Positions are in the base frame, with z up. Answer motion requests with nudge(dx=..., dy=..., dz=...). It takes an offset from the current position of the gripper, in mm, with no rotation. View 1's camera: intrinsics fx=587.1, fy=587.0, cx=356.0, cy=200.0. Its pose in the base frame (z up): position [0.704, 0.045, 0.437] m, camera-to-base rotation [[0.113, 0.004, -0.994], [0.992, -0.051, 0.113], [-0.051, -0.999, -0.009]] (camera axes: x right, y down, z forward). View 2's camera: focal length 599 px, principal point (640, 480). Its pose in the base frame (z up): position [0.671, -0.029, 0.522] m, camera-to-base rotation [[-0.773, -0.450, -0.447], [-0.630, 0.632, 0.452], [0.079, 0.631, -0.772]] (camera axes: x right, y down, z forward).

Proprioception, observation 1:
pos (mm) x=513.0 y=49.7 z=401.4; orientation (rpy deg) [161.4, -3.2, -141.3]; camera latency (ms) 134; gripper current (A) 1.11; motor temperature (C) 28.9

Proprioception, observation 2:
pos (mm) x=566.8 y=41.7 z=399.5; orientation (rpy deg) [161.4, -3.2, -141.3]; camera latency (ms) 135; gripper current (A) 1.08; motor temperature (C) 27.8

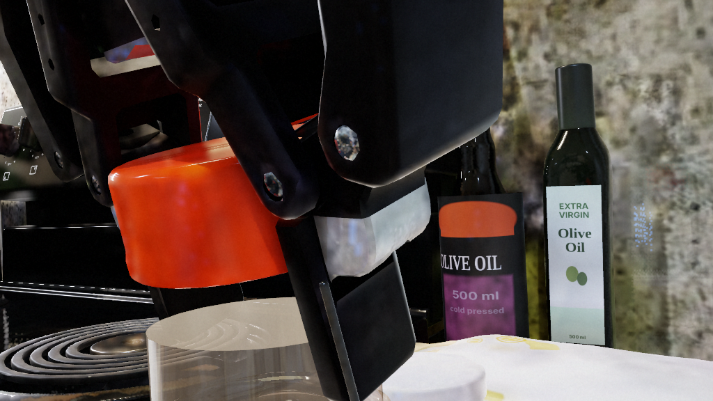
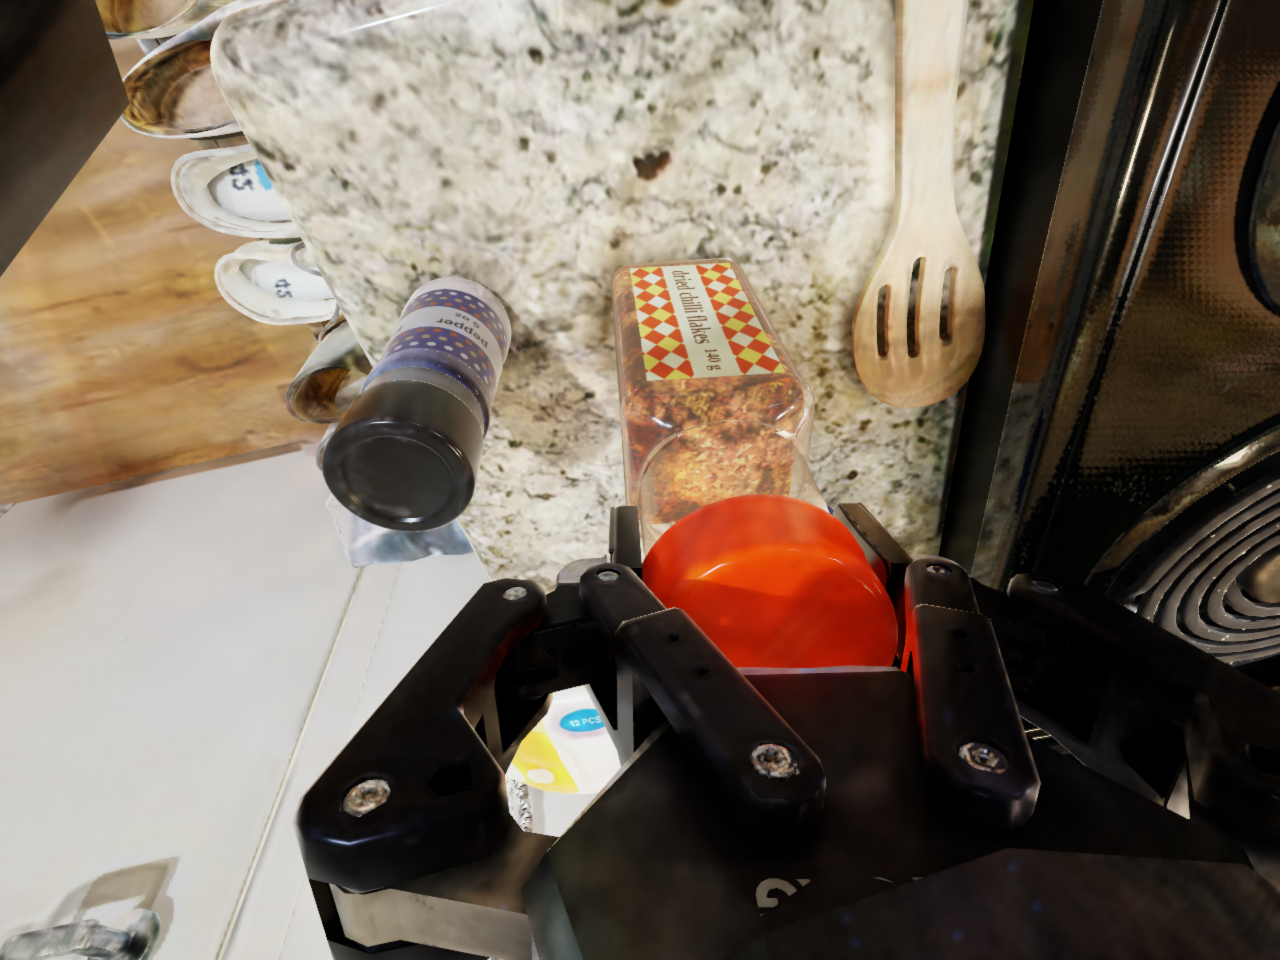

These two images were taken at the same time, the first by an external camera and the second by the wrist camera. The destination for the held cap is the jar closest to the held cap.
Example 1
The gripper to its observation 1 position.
nudge(dx=-53.8, dy=8.0, dz=1.9)
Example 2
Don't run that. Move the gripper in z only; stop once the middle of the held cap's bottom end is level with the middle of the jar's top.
nudge(dx=0.0, dy=0.0, dz=-17.6)
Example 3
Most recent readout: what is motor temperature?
27.8 C
